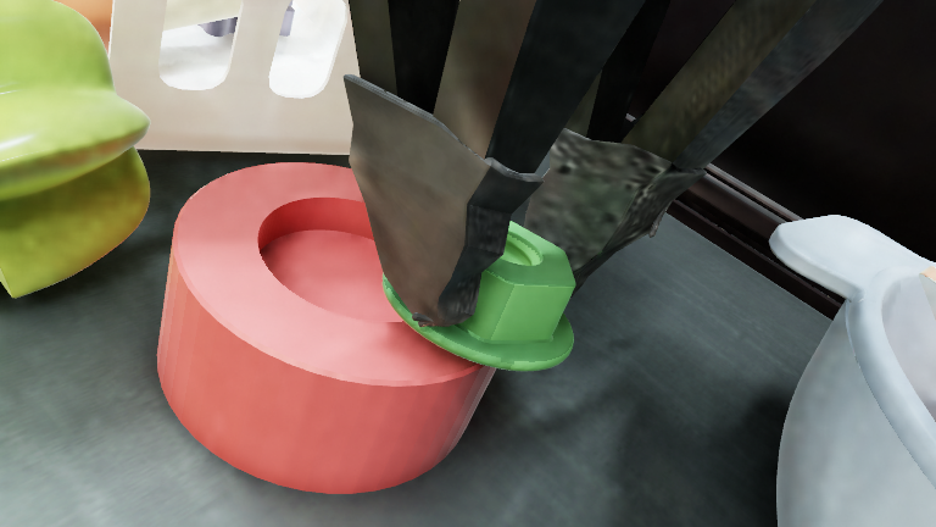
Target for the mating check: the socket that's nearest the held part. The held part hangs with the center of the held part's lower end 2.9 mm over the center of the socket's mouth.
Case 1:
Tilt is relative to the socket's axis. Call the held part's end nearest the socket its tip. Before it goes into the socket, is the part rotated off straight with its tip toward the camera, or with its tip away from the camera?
It's rotated with its tip toward the camera.

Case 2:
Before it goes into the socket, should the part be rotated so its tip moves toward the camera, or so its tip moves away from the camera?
It should be rotated so its tip moves away from the camera.

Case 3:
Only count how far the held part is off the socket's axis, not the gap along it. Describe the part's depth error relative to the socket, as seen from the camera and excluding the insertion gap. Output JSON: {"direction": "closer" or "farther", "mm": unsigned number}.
{"direction": "closer", "mm": 7.4}
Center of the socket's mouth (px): [359, 253]
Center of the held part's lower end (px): [476, 310]
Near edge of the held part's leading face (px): [467, 363]
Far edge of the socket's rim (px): [384, 209]
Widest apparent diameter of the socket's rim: 202 px
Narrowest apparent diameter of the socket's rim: 114 px
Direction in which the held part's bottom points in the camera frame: [-0.35, 0.85, 0.40]
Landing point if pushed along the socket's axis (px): [471, 322]
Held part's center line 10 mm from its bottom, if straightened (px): [497, 265]
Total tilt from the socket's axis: 9 degrees
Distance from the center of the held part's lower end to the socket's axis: 23.8 mm
